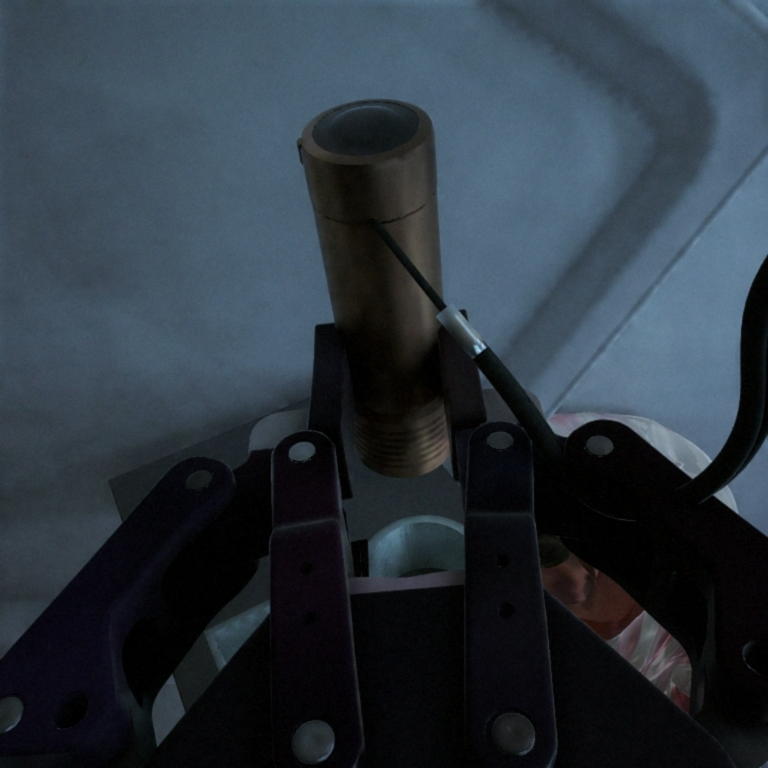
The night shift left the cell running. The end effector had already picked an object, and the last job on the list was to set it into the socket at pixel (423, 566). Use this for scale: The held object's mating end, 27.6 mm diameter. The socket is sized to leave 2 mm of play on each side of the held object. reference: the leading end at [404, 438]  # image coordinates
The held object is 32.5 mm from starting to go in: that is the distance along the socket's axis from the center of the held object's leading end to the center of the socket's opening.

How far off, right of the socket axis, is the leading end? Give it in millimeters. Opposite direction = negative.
-0.8

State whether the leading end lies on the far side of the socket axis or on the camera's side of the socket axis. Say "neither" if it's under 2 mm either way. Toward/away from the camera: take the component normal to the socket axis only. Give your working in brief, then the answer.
Leading end at [404, 438], socket at [423, 566]
Gap along the axis ≈ 32.5 mm
Pushed straight in, it lands at [414, 515]
Its miss has a component of 51.7 px away from the camera
Scale that way ≈ 2.79 px/mm
Offset = 51.7 / 2.79 = 18.5 mm
Answer: far side

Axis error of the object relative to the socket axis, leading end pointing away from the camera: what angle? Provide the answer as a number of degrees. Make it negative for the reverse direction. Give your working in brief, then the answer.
If it were straight, the object would be seen about 45° from end-on
It's seen about 40° from end-on
Its tail end leans 45 - 40 = 5° towards the camera, so its leading end points away from the camera
Answer: +5

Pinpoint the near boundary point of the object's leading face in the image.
[409, 479]

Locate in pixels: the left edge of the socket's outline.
[367, 573]

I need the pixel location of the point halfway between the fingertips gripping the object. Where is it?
[392, 350]

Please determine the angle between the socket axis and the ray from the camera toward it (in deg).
36°

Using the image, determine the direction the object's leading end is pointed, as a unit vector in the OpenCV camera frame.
[0.10, 0.69, 0.72]
